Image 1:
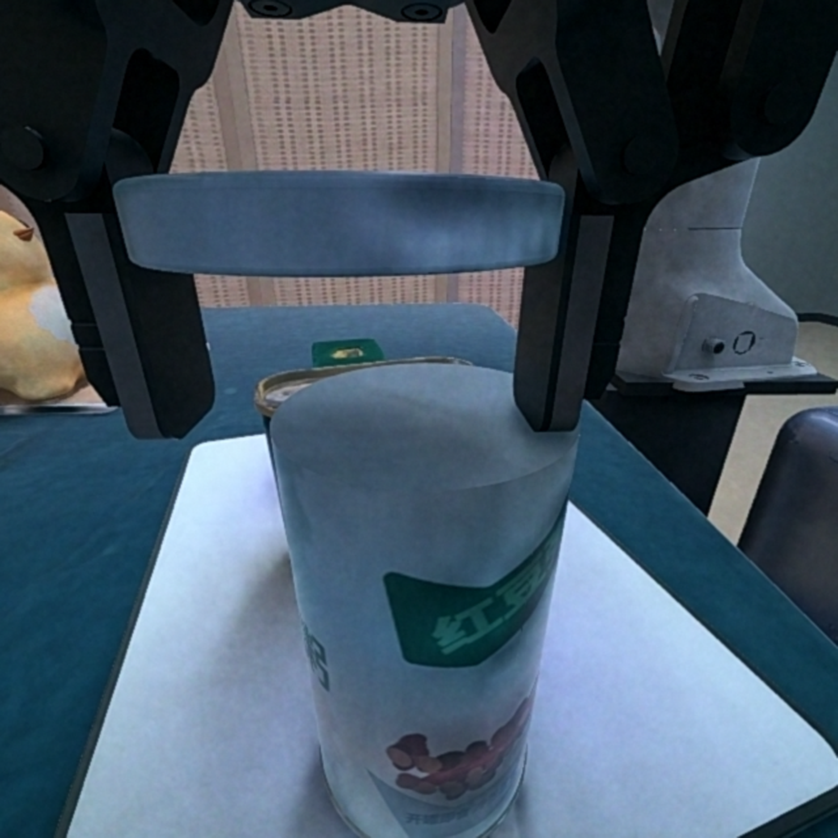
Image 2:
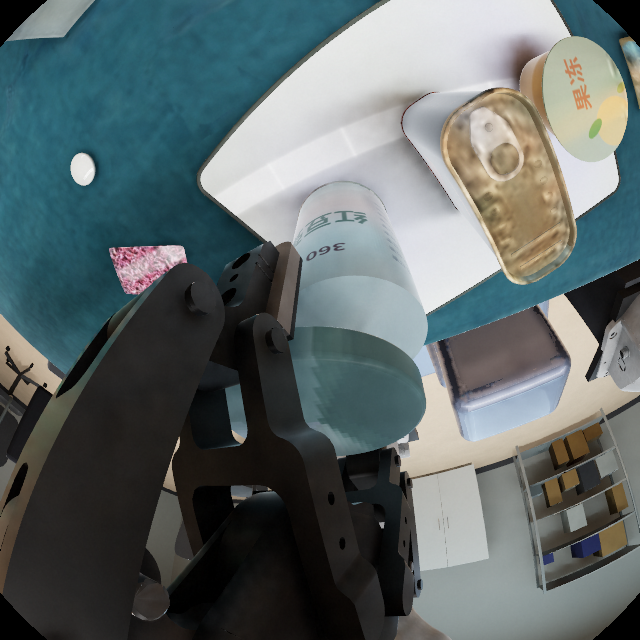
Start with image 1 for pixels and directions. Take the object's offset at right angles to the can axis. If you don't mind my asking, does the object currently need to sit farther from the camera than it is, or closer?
farther
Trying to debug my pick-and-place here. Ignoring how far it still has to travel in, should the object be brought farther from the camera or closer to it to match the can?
Farther
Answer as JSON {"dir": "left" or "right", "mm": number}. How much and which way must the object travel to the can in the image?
{"dir": "right", "mm": 12.1}
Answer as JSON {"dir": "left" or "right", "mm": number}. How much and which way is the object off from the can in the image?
{"dir": "left", "mm": 12.1}
